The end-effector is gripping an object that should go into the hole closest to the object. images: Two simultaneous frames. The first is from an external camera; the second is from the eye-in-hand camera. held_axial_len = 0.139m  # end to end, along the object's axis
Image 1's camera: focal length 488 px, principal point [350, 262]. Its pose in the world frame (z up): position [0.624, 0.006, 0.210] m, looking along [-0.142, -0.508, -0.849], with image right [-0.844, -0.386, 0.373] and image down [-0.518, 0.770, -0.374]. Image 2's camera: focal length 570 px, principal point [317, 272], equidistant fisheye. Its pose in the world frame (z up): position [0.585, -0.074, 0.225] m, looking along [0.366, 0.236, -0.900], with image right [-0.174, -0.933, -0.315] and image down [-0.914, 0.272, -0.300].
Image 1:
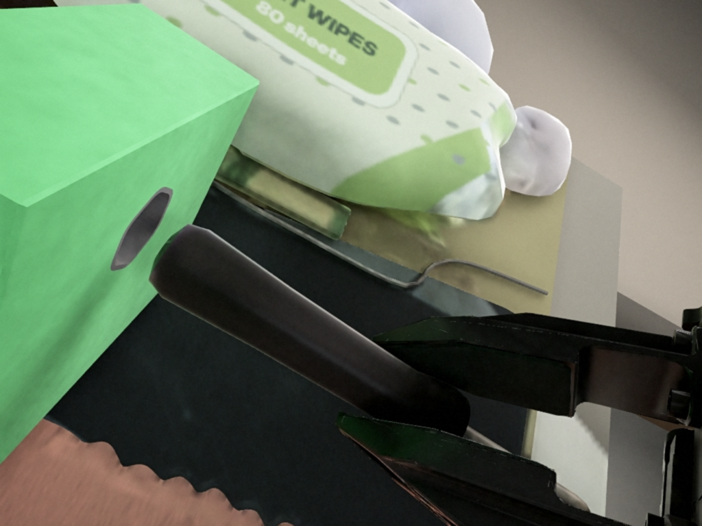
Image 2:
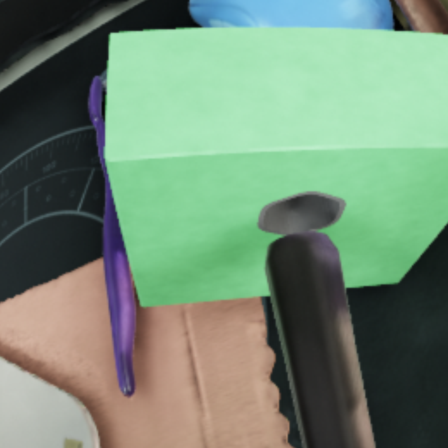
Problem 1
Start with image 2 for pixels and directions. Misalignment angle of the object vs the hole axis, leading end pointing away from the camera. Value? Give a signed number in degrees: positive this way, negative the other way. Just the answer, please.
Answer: -4.4

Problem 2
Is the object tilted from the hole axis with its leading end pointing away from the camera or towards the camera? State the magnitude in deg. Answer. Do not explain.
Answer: Towards, 4.4°
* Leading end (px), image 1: [163, 248]
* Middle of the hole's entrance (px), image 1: [143, 228]
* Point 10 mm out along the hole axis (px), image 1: [181, 251]
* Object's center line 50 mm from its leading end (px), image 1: [339, 358]
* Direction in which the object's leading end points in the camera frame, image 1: [-0.81, -0.55, -0.20]
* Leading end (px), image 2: [297, 238]
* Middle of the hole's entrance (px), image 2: [301, 215]
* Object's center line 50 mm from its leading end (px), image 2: [336, 435]
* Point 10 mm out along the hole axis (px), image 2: [307, 249]
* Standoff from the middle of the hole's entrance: 6.6 mm
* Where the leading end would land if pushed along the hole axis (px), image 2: [293, 216]
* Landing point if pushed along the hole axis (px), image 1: [138, 233]
